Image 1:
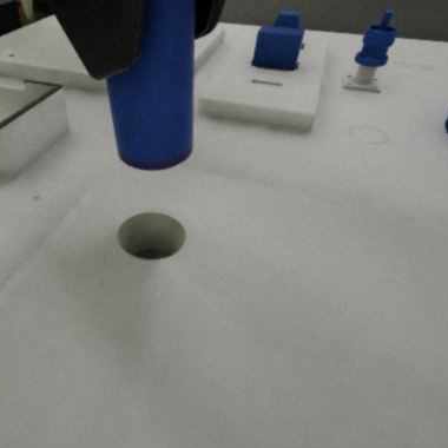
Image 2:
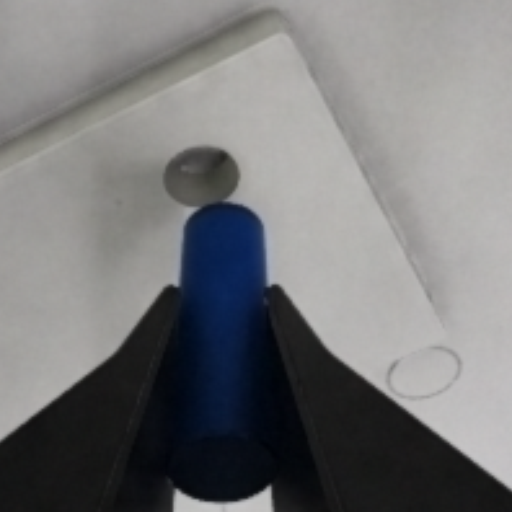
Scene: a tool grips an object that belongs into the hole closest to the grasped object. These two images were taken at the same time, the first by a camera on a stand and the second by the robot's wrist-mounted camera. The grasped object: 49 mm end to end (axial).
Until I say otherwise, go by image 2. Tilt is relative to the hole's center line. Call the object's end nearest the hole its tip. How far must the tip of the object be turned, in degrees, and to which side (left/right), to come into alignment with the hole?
5.3 degrees, left

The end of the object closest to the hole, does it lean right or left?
It leans right.

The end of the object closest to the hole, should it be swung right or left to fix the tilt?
It should be swung left.

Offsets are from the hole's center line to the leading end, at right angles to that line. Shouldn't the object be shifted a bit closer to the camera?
No

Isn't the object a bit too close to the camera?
Yes

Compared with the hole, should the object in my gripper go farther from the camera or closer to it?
It should go farther from the camera.

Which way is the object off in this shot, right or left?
It's off to the right.

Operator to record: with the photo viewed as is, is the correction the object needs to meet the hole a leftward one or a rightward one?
Leftward
